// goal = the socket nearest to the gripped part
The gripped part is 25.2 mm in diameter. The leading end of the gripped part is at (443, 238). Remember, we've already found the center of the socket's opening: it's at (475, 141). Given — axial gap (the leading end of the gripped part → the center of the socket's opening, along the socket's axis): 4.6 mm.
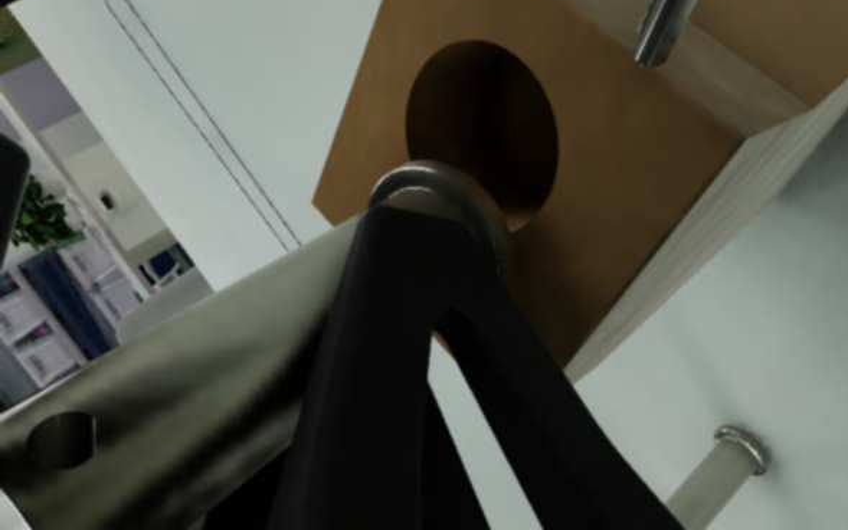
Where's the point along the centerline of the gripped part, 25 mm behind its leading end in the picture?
(327, 316)
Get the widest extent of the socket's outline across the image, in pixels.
197
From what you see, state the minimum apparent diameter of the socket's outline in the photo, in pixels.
150
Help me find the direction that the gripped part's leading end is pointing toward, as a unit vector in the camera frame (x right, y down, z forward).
[0.56, -0.40, 0.73]
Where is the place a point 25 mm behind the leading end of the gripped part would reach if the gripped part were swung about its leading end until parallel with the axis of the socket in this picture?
(311, 290)
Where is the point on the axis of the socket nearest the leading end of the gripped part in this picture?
(455, 146)
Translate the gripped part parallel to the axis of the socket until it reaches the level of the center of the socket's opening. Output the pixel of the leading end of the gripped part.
(463, 230)
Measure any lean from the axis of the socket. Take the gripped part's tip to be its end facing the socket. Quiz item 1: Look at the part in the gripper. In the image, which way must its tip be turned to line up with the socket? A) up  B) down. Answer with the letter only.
B
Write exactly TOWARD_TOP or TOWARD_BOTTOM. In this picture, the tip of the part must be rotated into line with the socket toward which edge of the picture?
TOWARD_BOTTOM
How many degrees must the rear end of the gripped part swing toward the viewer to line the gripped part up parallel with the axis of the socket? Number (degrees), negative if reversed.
-2
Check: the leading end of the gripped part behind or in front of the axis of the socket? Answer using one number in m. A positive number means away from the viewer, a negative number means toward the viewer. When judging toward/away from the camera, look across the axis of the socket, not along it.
0.008
